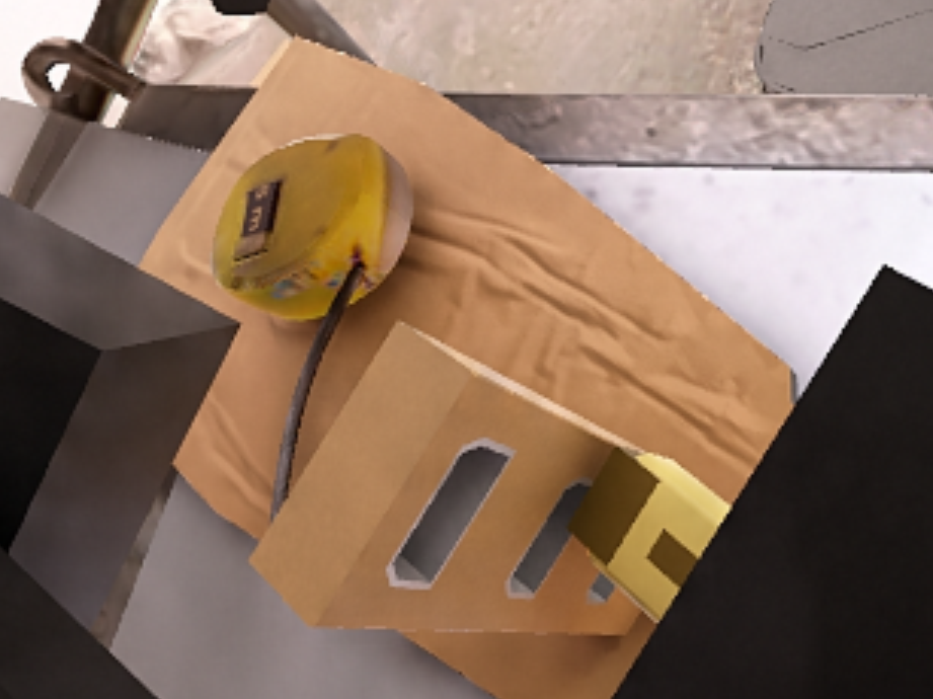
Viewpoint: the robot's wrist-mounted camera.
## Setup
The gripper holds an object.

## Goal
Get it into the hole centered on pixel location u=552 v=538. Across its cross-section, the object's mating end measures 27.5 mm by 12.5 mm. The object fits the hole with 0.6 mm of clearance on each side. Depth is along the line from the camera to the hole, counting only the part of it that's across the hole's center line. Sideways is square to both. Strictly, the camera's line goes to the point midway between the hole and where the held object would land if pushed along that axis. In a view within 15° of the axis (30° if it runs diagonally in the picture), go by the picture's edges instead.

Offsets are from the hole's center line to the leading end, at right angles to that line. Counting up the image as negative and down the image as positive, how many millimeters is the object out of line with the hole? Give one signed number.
-16.0 mm

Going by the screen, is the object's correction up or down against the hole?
The correction is down on the screen.

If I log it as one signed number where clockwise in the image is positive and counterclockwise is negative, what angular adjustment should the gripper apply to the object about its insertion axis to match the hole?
7°

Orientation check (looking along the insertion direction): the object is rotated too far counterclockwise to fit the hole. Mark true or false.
True

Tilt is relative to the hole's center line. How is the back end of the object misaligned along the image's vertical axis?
Tilted down

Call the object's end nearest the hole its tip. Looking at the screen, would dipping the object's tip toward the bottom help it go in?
Yes

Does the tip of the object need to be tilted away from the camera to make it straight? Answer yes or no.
no

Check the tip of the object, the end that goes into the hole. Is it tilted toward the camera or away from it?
Away from it

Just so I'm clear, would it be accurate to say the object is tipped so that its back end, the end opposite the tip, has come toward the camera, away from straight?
Yes
